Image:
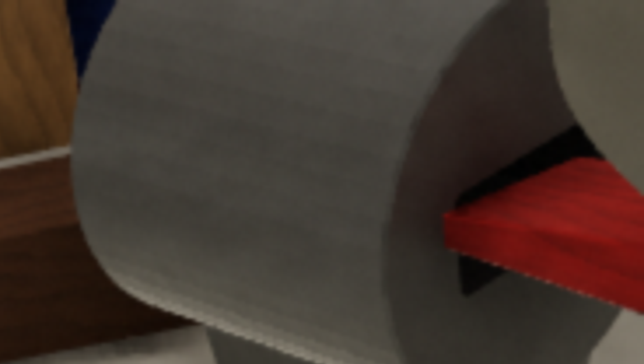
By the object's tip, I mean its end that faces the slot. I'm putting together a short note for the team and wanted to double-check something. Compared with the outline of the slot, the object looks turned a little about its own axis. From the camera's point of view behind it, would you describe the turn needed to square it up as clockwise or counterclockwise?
Counterclockwise
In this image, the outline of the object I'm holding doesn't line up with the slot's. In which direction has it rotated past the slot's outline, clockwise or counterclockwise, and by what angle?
Clockwise, 7.7°.
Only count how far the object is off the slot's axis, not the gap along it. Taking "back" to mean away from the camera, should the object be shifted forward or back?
back
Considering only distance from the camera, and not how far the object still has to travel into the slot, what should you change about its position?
Move it farther from the camera
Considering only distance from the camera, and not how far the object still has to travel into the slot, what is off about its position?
It is too close to the camera
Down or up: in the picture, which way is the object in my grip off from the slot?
down
